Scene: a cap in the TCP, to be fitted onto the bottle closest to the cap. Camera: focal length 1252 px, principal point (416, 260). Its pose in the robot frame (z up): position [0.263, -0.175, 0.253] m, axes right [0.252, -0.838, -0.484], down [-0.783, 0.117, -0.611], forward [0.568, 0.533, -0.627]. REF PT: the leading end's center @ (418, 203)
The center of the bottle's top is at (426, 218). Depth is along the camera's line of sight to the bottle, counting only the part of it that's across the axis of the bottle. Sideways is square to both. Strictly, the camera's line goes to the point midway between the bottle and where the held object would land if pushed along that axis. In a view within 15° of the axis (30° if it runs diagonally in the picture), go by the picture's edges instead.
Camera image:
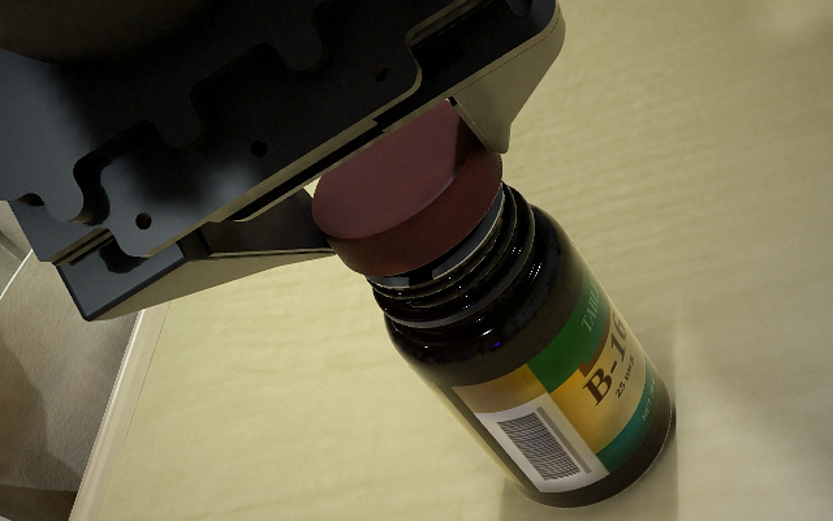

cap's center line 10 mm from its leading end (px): (394, 171)
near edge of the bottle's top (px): (459, 262)
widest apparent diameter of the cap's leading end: 191 px
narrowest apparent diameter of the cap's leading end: 106 px
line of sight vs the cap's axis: 56°
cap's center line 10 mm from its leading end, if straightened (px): (395, 172)
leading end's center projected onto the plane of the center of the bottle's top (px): (428, 216)
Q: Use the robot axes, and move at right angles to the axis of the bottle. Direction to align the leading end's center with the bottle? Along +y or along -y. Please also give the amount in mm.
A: 0.2 mm +y
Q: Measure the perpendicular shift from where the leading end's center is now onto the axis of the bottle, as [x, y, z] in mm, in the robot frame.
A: [-0.7, 0.2, 0.0]
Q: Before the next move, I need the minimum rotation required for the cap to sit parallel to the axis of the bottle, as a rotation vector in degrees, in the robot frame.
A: [2, -2, 0]
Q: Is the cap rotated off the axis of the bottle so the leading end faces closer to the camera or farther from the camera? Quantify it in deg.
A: 3° closer
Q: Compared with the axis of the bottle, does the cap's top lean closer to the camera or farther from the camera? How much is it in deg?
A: 3° farther
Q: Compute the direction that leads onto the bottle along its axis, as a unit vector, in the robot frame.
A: [0.00, 0.00, -1.00]
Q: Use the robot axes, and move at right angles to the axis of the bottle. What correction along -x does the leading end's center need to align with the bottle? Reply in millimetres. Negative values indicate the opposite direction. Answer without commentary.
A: 0.7
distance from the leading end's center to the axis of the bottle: 0.7 mm
